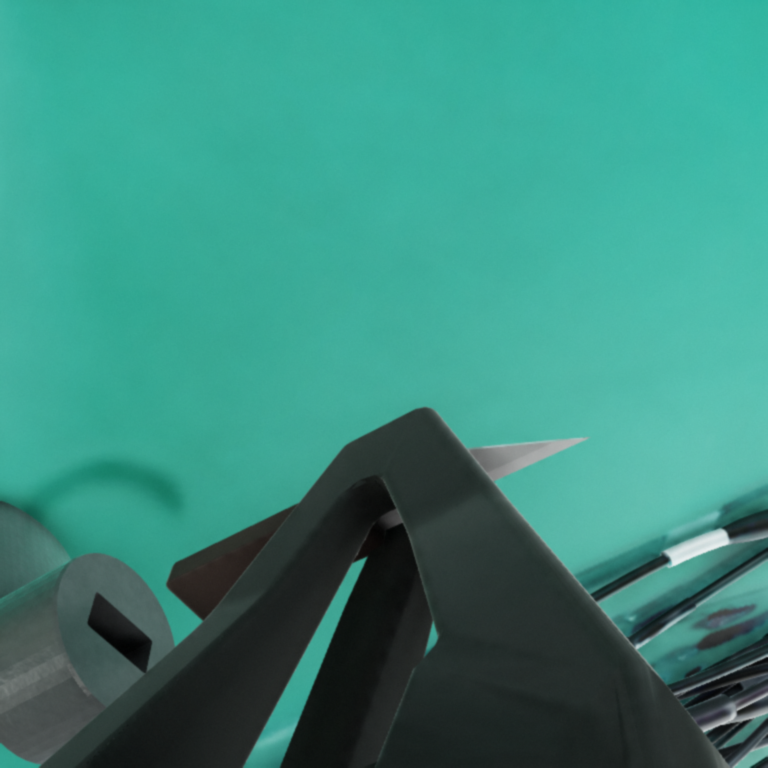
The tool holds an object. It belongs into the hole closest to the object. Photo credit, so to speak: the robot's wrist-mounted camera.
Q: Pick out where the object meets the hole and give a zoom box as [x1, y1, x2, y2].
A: [30, 510, 280, 760]
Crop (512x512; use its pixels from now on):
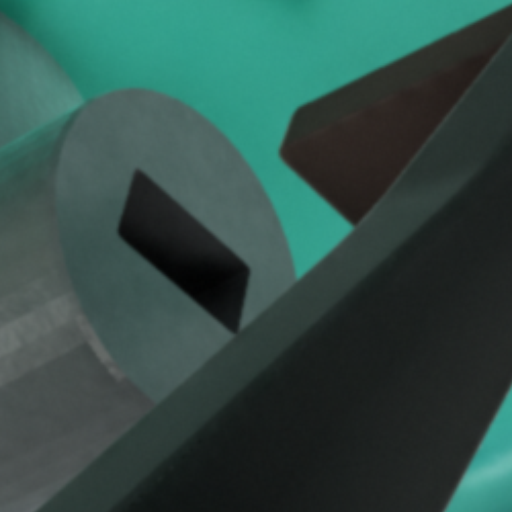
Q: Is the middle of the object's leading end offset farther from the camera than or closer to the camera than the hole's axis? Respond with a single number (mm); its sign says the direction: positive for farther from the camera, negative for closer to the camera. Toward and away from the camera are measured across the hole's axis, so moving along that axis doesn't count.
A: -0.3
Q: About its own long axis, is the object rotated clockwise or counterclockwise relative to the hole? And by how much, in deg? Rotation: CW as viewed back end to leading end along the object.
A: clockwise, 2 degrees
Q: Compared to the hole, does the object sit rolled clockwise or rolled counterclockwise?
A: clockwise
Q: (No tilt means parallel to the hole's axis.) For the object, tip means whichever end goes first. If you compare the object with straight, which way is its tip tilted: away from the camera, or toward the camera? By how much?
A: Away from the camera, 8 degrees
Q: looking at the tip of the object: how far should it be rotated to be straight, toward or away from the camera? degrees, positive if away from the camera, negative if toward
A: -8°
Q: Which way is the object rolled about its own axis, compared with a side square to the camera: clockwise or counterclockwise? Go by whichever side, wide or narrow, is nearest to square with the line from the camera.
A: counterclockwise
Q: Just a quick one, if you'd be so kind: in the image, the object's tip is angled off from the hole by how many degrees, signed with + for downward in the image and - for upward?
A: -2°
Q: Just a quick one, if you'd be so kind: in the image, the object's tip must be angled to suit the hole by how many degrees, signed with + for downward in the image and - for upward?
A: +2°
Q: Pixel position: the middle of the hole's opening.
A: (186, 251)
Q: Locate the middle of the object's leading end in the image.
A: (321, 179)
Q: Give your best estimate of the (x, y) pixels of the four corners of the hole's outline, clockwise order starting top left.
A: (136, 165), (250, 267), (237, 337), (116, 234)
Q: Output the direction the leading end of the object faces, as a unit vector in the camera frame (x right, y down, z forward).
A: [-0.83, 0.43, 0.36]
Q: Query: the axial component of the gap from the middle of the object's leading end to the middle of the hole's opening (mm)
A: 12.7 mm
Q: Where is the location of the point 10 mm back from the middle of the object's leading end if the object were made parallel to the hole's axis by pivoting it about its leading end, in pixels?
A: (434, 119)
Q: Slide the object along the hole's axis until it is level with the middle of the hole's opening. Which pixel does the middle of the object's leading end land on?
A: (183, 251)
